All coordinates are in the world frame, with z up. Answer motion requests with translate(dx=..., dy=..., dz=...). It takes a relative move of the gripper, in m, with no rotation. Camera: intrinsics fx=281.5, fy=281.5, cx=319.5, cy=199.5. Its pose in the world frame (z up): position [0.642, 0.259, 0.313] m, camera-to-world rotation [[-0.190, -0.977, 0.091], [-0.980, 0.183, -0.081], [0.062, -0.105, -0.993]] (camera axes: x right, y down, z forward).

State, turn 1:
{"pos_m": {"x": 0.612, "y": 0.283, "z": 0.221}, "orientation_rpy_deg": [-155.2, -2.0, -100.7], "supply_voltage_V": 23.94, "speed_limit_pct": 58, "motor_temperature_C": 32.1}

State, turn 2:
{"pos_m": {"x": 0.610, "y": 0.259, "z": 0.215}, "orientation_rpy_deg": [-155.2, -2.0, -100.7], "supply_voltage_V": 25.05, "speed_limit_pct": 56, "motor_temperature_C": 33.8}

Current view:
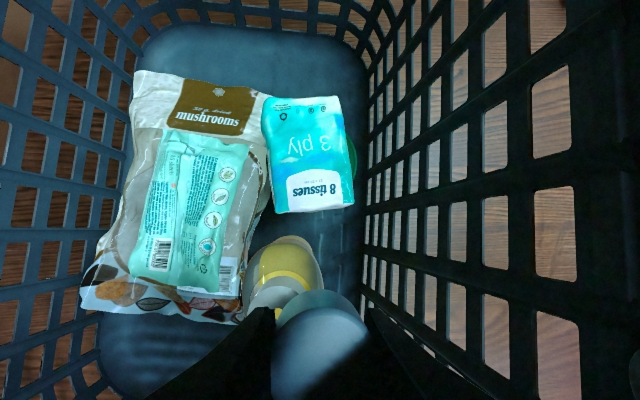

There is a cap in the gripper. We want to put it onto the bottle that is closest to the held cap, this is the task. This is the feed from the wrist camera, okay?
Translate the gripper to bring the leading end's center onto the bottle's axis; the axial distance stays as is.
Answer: translate(dx=0.004, dy=0.016, dz=0.000)

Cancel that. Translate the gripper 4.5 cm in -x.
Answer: translate(dx=-0.045, dy=0.000, dz=0.000)
